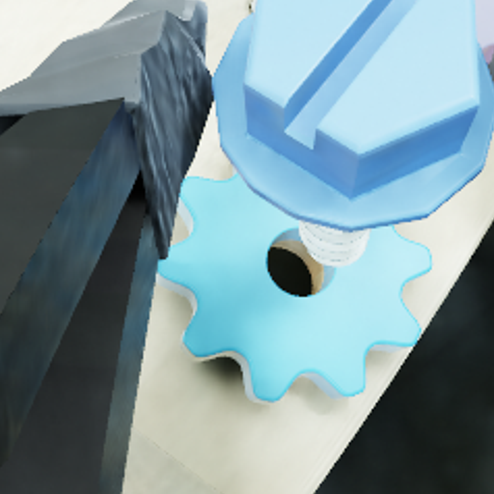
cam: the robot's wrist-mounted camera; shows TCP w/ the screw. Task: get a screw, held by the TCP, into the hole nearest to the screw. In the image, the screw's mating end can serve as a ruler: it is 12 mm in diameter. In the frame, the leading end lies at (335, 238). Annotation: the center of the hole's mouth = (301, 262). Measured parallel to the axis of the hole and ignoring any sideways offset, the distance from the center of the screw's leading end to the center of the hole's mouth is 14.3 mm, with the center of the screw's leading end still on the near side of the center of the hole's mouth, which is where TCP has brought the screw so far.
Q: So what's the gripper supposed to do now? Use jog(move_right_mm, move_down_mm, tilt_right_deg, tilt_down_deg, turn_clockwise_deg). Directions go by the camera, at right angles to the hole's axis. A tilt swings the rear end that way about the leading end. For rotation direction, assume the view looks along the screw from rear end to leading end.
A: jog(-2.7, 1.0, 12, 5, 0)
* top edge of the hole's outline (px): (301, 228)
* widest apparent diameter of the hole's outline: 70 px
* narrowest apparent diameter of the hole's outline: 66 px
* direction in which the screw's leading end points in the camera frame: [-0.05, 0.49, 0.87]
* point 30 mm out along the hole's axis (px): (346, 216)
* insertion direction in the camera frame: [-0.25, 0.40, 0.88]
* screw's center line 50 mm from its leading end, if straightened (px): (453, 123)
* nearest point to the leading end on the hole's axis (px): (320, 243)
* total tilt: 13 deg
